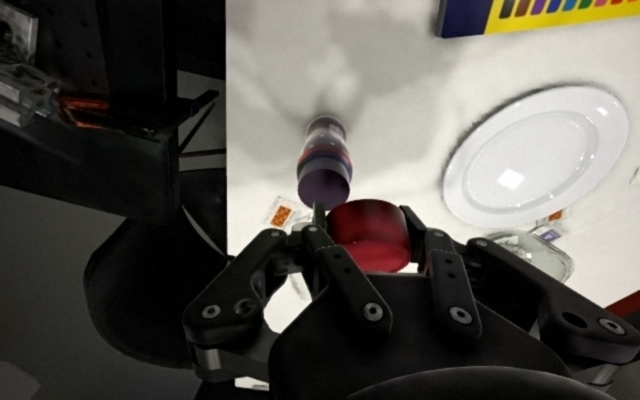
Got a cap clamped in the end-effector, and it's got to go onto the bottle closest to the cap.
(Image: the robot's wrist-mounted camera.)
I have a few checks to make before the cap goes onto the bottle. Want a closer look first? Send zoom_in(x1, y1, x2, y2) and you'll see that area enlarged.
zoom_in(280, 80, 490, 290)
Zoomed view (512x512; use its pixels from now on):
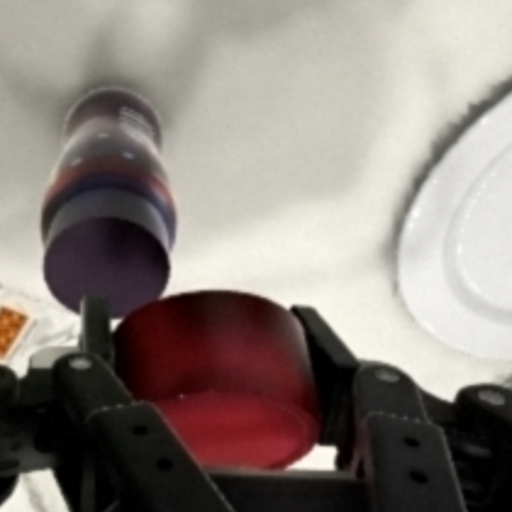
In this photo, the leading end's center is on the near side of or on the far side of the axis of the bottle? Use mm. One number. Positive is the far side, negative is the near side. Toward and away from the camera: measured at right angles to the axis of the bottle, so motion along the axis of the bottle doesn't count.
-1
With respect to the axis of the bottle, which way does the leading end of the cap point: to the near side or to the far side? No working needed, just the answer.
Near side
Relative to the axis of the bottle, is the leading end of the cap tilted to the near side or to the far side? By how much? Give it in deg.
12° to the near side
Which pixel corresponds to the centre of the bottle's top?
[106, 272]
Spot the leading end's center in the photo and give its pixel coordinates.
[202, 349]
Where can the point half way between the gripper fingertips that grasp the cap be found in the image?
[195, 326]
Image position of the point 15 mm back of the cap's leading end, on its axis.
[206, 399]
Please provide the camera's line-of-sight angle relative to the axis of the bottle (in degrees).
36
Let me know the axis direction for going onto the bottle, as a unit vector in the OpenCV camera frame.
[0.03, -0.62, 0.79]
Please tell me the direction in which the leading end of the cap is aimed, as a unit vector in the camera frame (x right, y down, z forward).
[0.05, -0.77, 0.64]
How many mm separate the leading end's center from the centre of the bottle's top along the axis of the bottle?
40 mm
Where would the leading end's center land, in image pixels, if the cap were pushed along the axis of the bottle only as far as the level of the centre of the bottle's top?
[189, 264]
